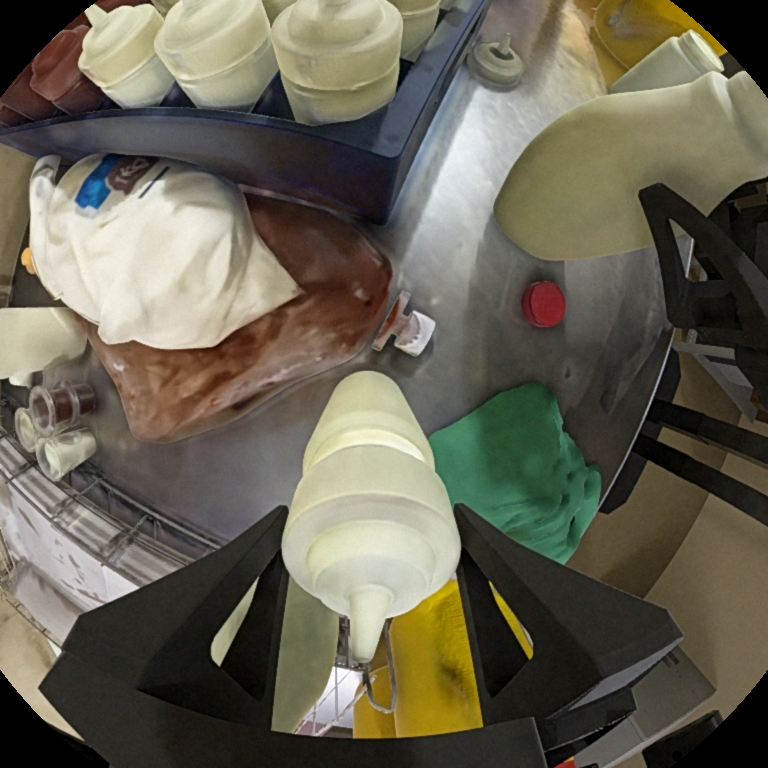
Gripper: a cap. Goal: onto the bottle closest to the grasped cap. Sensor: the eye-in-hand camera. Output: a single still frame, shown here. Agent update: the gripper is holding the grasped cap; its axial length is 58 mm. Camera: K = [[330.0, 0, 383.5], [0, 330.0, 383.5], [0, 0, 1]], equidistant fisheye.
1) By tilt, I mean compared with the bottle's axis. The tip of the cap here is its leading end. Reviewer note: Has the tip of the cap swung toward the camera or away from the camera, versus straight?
The tip has swung 7° toward the camera.
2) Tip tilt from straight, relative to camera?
7° toward the camera.
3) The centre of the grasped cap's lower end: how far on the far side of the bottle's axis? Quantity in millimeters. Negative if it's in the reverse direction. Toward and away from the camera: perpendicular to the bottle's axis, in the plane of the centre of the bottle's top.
0.1
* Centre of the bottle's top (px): (369, 506)
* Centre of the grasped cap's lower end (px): (371, 513)
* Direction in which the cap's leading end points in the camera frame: [-0.03, -0.30, 0.95]
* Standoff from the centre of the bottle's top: 4.4 mm
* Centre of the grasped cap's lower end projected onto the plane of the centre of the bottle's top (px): (371, 507)
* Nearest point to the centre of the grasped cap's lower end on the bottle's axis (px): (369, 513)
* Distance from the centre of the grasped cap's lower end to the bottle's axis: 0.5 mm
